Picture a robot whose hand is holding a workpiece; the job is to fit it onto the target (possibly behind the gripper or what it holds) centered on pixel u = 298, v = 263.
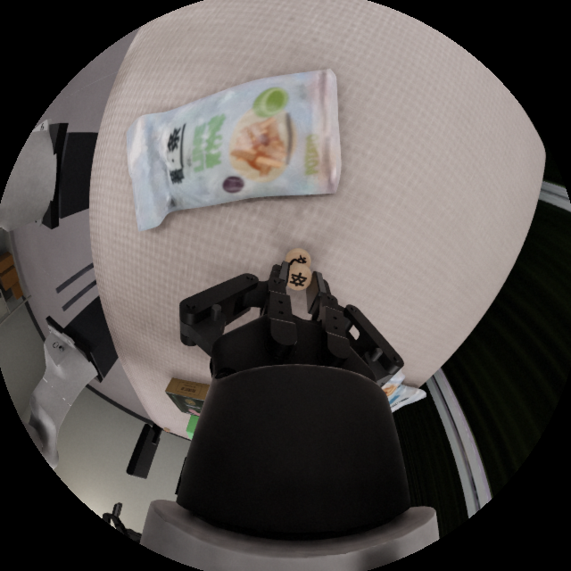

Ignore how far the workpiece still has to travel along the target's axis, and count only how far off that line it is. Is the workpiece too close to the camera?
No.
